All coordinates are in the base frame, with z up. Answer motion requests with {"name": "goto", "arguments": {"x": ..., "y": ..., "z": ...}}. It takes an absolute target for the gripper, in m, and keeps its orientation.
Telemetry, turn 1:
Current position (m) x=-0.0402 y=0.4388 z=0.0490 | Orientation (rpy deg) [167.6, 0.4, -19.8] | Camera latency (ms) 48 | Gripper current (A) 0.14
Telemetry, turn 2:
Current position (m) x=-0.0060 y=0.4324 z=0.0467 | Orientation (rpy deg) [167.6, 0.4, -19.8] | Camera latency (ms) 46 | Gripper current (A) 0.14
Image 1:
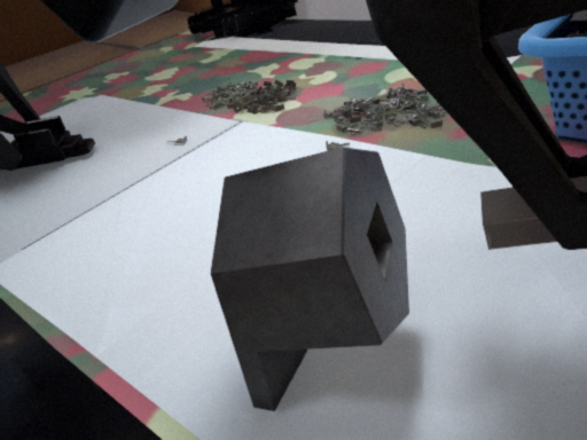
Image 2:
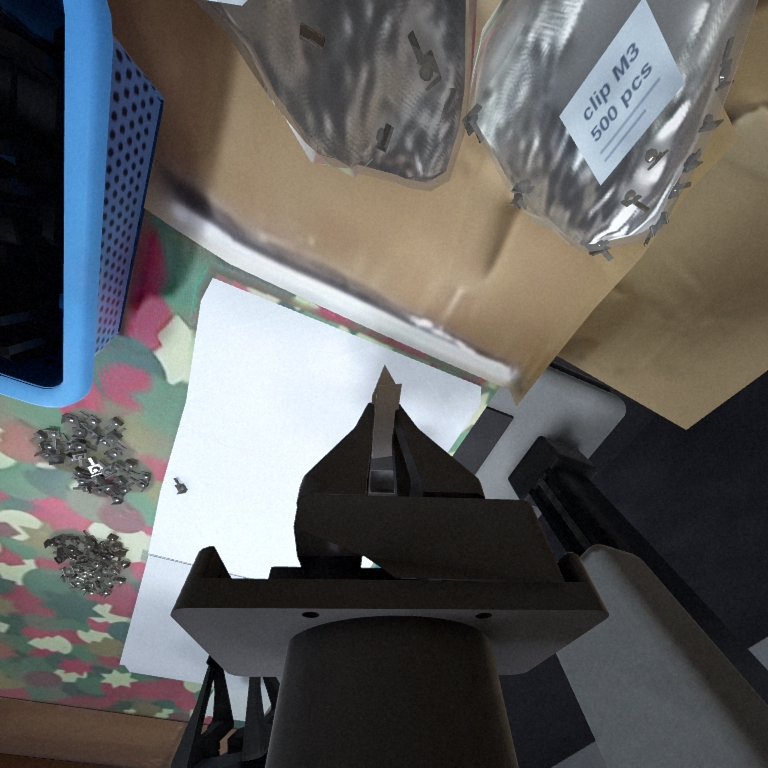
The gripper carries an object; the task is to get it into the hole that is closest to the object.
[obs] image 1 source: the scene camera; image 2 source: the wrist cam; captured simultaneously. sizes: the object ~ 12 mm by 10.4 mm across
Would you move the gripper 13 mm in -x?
{"name": "goto", "arguments": {"x": -0.0190, "y": 0.4324, "z": 0.0467}}
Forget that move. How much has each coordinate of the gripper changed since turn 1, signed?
x=0.0342 y=-0.0064 z=-0.0023
